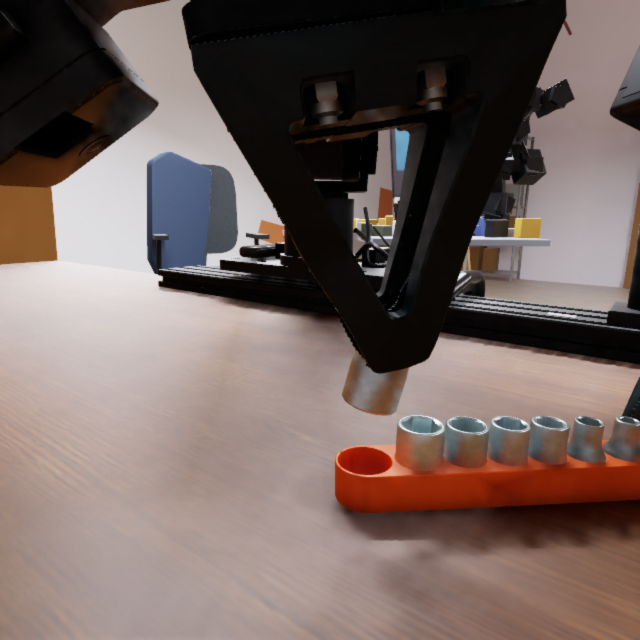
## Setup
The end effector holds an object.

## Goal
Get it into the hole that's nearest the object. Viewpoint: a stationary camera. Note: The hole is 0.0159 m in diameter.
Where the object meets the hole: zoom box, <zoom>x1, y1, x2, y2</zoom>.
<zoom>280, 320, 480, 520</zoom>
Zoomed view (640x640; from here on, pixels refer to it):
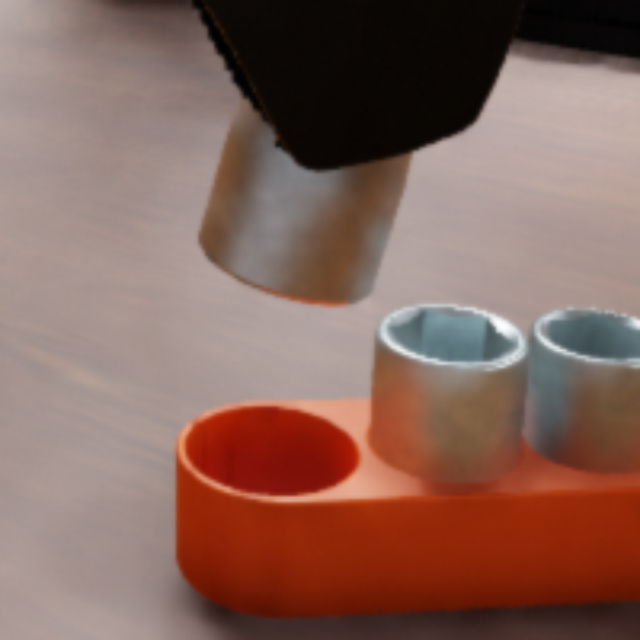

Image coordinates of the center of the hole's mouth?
[271, 448]

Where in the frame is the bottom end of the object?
[283, 267]

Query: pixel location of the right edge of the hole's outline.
[359, 454]

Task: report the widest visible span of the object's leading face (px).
182 px

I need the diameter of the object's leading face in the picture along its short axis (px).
60 px

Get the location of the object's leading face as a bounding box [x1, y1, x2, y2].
[196, 228, 371, 308]

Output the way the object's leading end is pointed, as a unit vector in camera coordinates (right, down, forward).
[-0.25, 0.95, 0.20]

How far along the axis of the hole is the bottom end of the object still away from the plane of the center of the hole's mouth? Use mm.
19.3 mm

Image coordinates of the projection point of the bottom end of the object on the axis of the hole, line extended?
[278, 253]

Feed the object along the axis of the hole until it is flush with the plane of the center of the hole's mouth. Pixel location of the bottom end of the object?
[275, 466]

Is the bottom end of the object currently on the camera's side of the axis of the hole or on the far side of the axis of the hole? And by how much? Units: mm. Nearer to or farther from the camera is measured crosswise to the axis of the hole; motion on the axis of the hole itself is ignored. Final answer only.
camera's side, 3.1 mm

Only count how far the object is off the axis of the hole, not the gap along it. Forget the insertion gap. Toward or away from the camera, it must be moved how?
Away from the camera

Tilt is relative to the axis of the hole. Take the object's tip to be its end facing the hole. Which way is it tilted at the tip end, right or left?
left

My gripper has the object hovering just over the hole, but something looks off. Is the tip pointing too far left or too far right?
Too far left.

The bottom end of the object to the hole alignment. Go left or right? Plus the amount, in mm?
left, 0.5 mm

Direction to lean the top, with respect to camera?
Toward the camera.

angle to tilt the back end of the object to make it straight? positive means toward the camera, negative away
+3°

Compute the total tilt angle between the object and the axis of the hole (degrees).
14°
